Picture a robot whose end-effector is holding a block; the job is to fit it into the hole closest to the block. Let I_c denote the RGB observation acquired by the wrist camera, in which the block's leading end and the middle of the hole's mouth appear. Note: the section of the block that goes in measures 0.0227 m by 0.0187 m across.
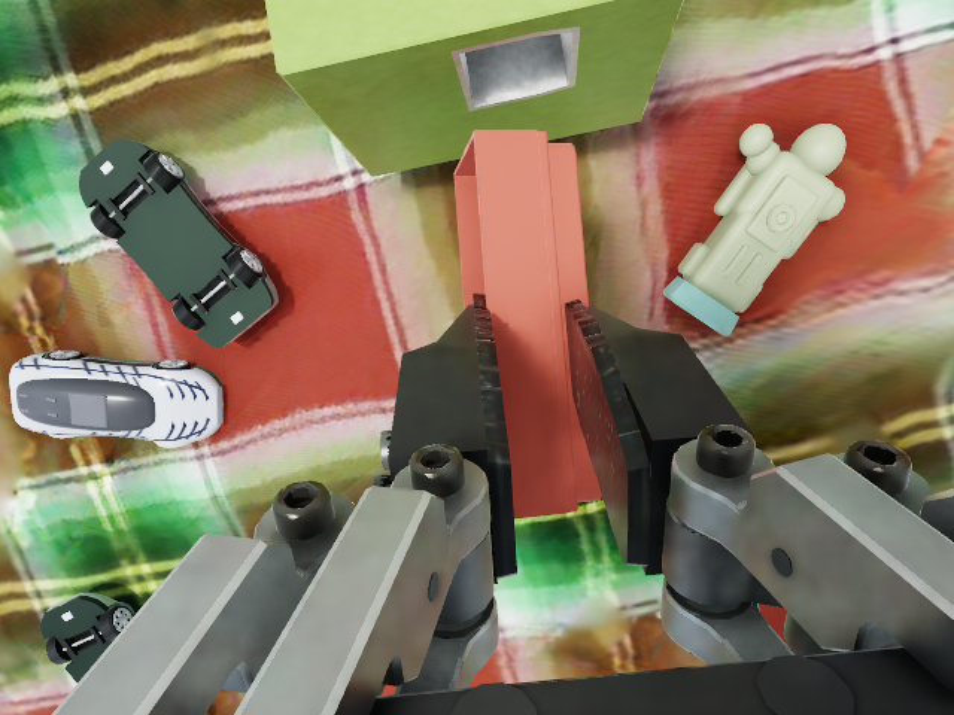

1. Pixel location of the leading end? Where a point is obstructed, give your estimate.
[511, 153]
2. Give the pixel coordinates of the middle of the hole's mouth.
[518, 71]
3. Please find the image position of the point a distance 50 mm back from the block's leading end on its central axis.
[531, 414]
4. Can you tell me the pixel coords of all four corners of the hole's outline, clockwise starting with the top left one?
[459, 54], [573, 28], [569, 87], [474, 107]
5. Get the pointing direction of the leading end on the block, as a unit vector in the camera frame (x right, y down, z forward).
[-0.07, -1.00, 0.06]
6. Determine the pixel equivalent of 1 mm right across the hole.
5.3
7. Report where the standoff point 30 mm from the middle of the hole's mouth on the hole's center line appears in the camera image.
[546, 224]
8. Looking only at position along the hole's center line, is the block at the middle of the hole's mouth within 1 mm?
no
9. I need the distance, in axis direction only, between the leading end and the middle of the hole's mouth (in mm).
15.3 mm
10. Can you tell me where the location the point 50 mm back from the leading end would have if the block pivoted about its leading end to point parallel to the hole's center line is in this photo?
[556, 411]
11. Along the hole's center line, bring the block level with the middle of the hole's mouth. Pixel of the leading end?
[497, 75]
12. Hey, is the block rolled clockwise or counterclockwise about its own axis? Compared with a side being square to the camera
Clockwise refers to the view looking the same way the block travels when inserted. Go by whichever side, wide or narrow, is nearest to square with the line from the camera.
clockwise
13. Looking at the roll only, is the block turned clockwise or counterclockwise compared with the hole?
clockwise
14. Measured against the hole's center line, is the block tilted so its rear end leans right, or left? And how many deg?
left, 5°
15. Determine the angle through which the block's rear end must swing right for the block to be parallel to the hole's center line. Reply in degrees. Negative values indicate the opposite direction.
5
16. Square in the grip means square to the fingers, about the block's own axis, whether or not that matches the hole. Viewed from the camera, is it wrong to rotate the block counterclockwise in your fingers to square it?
No
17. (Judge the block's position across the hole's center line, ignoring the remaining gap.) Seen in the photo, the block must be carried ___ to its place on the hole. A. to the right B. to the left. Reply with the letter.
A
